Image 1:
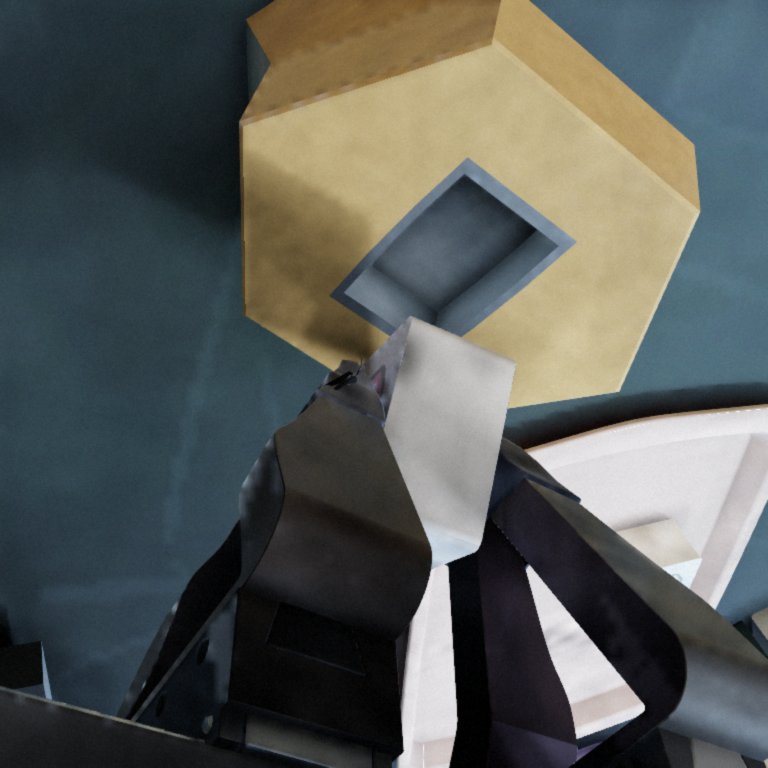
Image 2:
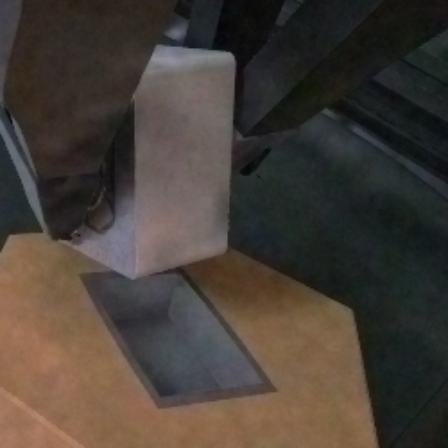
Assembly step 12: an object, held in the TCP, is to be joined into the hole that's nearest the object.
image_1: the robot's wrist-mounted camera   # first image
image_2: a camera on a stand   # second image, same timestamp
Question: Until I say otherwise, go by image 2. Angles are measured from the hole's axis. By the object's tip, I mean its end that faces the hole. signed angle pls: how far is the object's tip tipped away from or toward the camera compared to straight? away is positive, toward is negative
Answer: -9°
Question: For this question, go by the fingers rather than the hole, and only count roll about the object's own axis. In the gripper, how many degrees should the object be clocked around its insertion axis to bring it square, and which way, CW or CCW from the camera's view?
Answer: 7° CW
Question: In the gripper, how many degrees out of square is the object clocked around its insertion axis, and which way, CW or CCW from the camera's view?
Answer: 7° CCW
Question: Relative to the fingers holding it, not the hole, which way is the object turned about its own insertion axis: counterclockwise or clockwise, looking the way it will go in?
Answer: Counterclockwise
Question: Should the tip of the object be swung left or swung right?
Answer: It should be swung left.
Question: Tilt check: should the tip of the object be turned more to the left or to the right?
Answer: left
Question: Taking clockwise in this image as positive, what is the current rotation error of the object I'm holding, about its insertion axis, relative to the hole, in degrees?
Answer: -10°
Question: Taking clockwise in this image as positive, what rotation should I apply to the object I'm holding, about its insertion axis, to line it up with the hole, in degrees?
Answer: +10°
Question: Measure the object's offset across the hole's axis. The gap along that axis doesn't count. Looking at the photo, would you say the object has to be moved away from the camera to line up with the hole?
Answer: No
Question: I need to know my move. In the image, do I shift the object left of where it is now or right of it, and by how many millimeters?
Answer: Right of it, 12.9 mm
